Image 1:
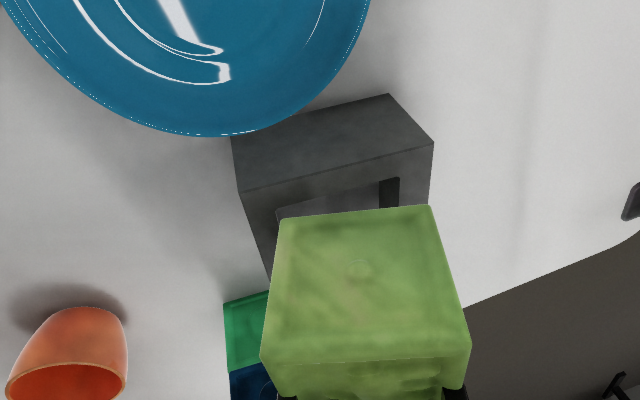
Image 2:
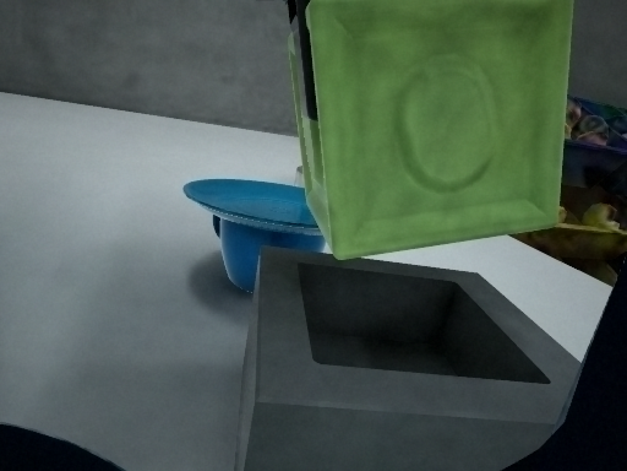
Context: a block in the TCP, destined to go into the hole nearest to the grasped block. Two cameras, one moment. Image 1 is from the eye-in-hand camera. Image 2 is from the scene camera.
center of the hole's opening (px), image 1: (343, 235)
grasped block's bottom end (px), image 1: (359, 257)
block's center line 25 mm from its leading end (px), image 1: (363, 311)
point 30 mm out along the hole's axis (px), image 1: (364, 286)
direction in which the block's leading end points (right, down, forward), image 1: [0.03, -0.66, 0.75]
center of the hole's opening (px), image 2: (402, 312)
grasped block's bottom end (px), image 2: (410, 216)
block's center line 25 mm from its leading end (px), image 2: (407, 126)
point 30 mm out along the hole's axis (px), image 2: (430, 208)
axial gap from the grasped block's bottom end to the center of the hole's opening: 24 mm
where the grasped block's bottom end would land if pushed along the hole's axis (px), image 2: (391, 292)
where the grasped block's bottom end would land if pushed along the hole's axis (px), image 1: (341, 217)
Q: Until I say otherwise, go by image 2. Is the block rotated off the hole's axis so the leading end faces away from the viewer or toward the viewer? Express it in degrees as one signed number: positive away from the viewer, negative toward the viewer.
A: +5
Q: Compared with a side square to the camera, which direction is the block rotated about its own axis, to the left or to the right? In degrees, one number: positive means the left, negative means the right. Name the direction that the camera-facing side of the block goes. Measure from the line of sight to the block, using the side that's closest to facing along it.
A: -20
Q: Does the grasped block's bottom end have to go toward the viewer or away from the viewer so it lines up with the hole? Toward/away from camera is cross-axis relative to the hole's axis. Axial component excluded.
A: toward
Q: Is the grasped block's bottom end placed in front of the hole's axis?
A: no
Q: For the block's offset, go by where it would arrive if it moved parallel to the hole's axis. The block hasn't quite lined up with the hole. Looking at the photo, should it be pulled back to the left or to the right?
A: It should be pulled back to the right.
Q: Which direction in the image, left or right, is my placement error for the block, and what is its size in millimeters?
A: Left, 4 mm
